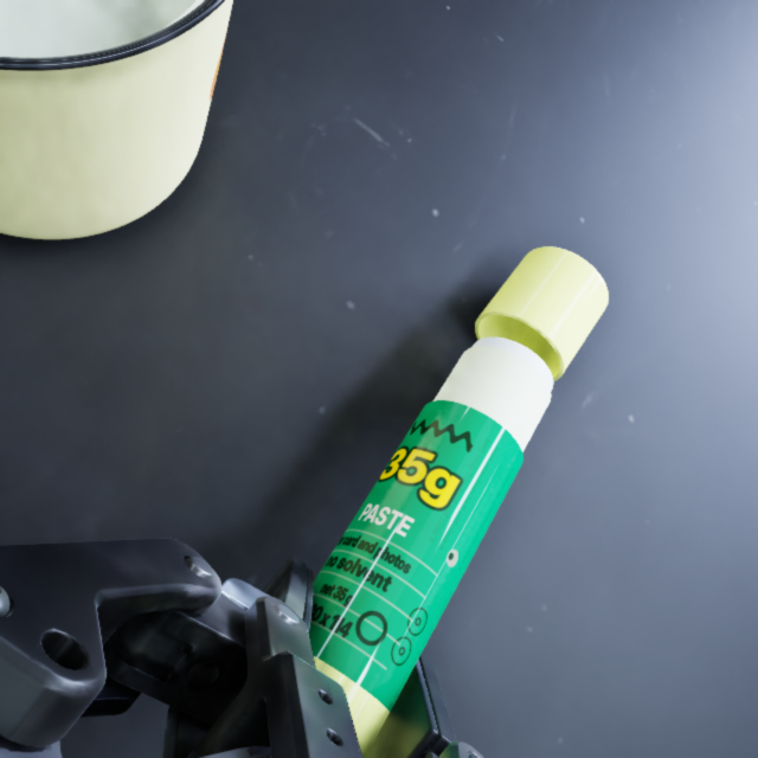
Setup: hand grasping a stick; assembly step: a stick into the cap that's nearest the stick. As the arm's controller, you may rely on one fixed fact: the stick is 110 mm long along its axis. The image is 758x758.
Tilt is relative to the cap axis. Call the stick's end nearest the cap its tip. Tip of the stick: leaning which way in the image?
Left
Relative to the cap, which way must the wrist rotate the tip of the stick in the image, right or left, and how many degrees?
Right, 4 degrees
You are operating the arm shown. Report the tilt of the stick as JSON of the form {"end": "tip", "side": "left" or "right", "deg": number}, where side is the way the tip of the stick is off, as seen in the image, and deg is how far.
{"end": "tip", "side": "left", "deg": 4}
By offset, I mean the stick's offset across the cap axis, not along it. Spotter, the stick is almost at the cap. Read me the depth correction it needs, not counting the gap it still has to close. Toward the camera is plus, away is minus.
-11.9 mm
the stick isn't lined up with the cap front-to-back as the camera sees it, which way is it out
forward, toward the camera
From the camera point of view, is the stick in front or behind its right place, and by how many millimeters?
In front, 11.9 mm
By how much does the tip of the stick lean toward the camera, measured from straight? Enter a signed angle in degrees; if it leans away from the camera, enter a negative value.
-3°
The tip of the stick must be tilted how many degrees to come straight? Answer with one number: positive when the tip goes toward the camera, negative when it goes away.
+3°
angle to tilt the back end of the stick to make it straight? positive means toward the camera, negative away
-3°
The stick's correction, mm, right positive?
-1.7 mm
